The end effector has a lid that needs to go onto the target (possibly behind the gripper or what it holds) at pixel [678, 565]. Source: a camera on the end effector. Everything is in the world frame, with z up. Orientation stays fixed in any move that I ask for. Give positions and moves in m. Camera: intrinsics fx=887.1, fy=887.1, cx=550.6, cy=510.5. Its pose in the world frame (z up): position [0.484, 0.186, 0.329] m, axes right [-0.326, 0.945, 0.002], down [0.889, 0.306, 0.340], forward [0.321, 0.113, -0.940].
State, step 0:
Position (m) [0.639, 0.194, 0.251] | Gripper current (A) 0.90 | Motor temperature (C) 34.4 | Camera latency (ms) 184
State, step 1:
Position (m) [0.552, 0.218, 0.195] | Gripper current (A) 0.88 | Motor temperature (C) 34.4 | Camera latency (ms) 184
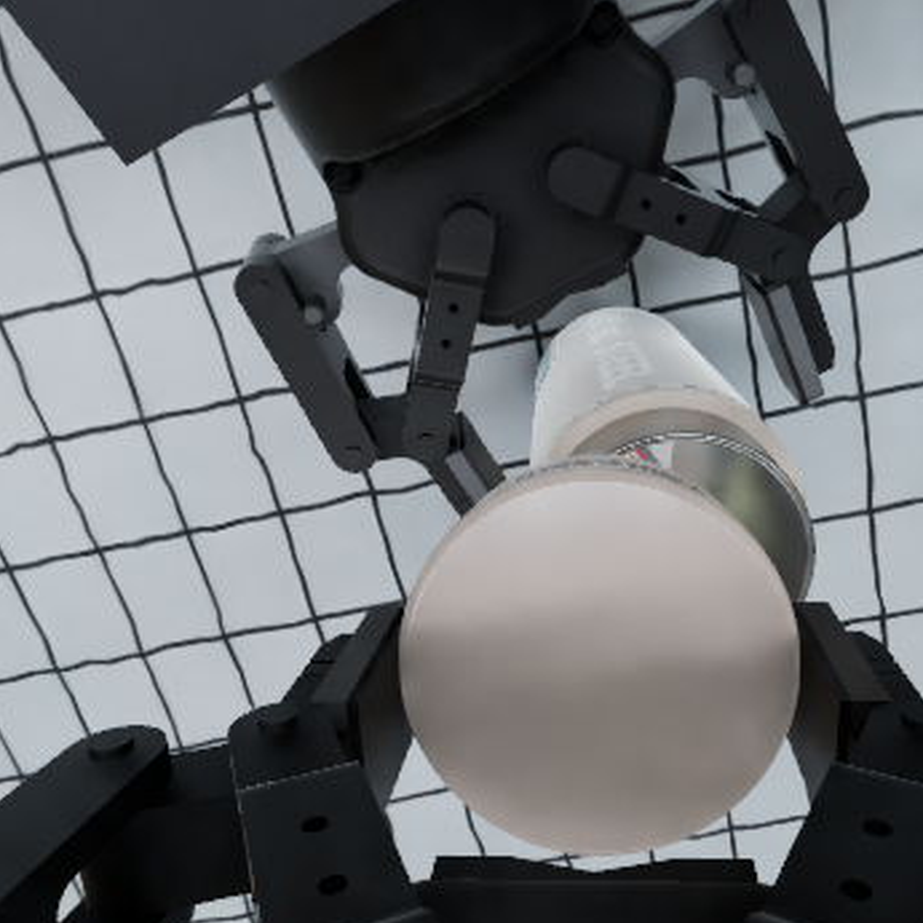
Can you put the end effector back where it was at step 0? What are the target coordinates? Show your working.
Now at [0.552, 0.218, 0.195]
Move by [0.087, -0.024, 0.056]
x: 0.552 + 0.087 = 0.639
y: 0.218 - 0.024 = 0.194
z: 0.195 + 0.056 = 0.251
So: [0.639, 0.194, 0.251]
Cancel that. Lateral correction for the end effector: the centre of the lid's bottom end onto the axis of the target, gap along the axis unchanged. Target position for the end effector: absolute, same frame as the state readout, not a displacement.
[0.542, 0.232, 0.195]
